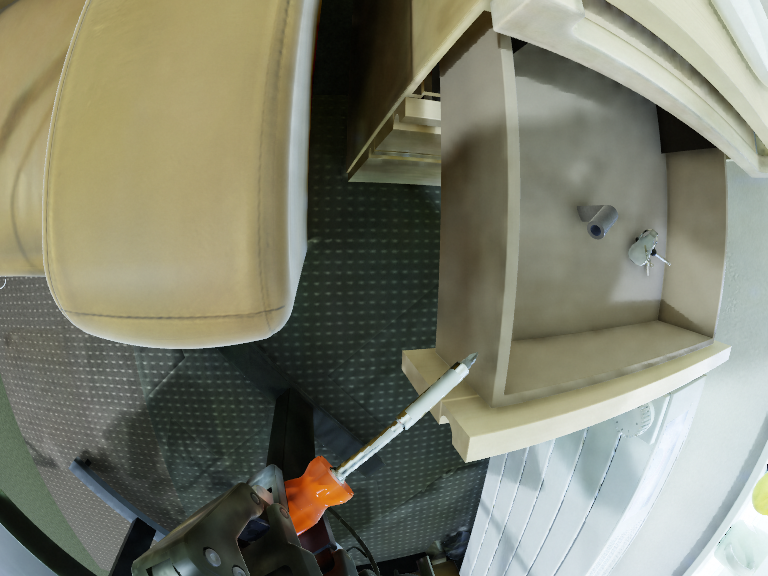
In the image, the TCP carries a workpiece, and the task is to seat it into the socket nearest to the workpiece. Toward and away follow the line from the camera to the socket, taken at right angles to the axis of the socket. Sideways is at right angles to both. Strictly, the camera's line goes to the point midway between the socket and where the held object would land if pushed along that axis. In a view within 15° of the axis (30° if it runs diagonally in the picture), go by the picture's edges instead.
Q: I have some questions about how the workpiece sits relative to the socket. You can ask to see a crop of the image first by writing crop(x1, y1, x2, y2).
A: crop(380, 150, 610, 380)
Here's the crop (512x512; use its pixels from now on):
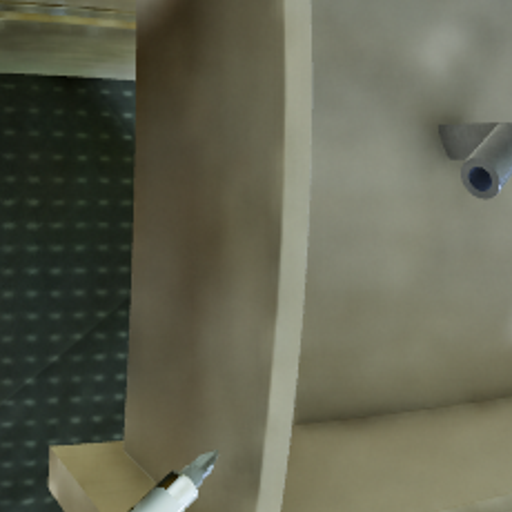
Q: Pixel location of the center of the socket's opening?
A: (480, 179)
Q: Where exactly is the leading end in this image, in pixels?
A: (218, 451)
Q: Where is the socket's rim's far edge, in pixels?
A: (473, 186)
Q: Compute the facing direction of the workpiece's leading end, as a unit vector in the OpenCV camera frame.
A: [0.76, -0.57, 0.31]
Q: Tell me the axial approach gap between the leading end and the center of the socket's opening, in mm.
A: 155 mm
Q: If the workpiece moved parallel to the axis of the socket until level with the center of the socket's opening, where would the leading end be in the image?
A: (482, 175)
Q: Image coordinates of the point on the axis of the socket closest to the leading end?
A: (216, 453)
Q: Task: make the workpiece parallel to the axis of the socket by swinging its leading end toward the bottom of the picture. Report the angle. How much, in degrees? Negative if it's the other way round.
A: 1
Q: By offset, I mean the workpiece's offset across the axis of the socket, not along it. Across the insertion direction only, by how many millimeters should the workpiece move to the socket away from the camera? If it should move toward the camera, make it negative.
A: +2 mm
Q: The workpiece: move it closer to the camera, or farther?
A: Farther
